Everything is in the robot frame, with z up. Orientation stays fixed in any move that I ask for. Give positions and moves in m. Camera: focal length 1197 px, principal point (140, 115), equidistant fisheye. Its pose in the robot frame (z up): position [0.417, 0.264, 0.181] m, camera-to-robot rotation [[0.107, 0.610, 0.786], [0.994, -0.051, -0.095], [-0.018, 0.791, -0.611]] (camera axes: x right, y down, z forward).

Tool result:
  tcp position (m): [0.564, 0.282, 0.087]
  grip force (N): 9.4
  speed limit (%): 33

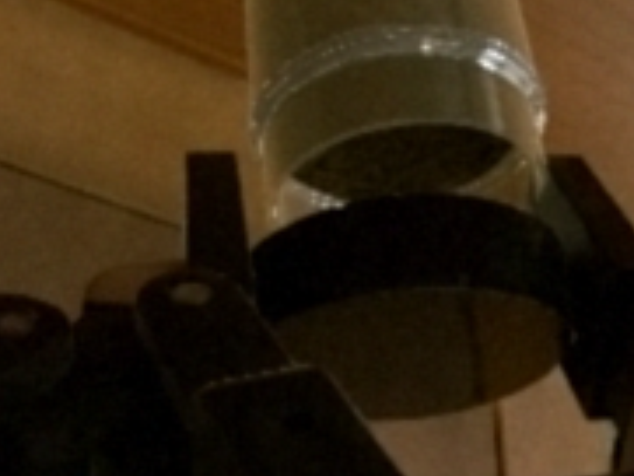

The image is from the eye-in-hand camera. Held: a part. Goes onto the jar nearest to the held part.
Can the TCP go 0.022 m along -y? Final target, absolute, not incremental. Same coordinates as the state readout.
[0.564, 0.260, 0.087]
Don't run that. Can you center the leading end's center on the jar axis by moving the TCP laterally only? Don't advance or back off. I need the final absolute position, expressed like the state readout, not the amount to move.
[0.563, 0.284, 0.087]
